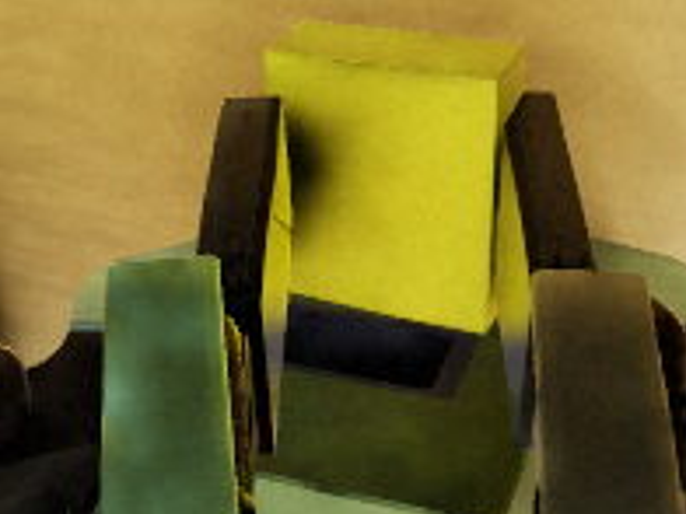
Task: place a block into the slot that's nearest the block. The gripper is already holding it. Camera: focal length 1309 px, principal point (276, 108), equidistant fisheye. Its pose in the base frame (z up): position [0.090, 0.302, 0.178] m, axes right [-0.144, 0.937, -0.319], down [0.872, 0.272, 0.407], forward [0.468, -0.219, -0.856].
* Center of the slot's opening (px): (338, 343)
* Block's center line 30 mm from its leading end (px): (393, 67)
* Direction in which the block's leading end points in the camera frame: [0.04, 0.92, 0.40]
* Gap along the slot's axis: 12.9 mm
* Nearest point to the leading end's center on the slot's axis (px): (337, 262)

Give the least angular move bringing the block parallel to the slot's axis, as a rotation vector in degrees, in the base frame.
[0, 1, -1]

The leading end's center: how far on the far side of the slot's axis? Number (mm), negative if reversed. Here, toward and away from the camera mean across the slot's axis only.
-7.3

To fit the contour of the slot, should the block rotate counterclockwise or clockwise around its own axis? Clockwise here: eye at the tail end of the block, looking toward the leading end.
Counterclockwise

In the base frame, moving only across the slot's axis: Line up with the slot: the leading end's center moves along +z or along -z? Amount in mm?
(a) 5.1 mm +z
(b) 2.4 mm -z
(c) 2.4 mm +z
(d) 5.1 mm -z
d

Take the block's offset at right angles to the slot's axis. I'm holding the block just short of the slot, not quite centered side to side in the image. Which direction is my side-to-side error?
Rightward.

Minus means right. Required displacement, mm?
7.2 mm

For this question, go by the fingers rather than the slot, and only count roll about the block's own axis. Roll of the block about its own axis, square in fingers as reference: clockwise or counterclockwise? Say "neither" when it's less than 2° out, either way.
Clockwise

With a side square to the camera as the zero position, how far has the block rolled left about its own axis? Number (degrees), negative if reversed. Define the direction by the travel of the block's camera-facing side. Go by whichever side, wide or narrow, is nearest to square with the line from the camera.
23

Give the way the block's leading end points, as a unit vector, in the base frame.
[0.98, 0.20, 0.02]
